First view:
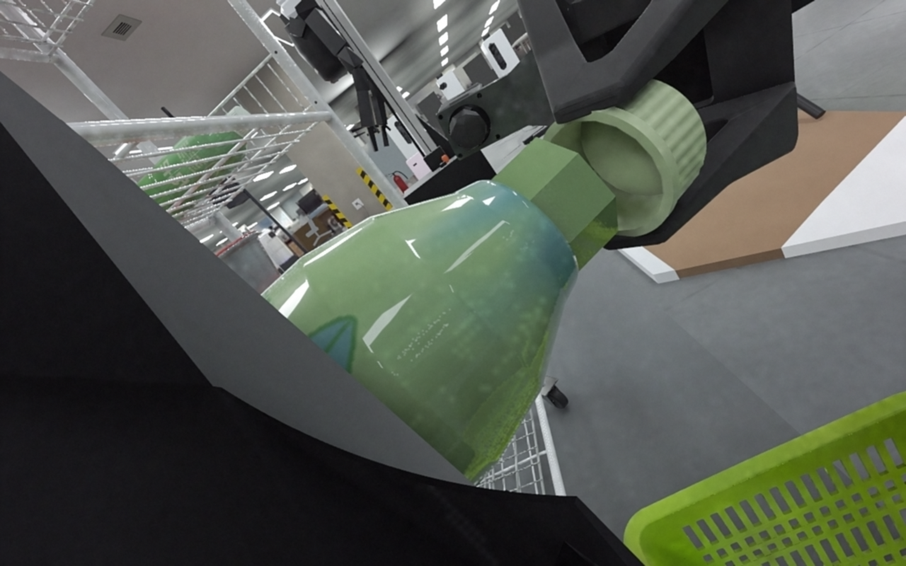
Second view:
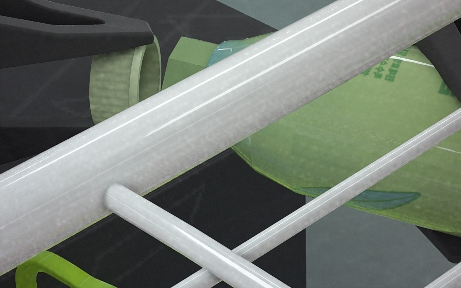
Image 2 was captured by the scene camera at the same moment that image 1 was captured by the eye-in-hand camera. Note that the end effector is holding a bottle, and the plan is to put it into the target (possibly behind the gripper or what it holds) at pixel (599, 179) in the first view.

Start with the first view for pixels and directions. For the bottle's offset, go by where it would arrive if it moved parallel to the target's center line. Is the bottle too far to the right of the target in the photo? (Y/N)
N

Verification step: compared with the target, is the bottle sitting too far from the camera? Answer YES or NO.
NO

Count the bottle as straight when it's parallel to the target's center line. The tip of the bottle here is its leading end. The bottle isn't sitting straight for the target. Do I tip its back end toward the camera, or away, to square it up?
Toward

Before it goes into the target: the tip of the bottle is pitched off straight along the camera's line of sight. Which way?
Toward the lens
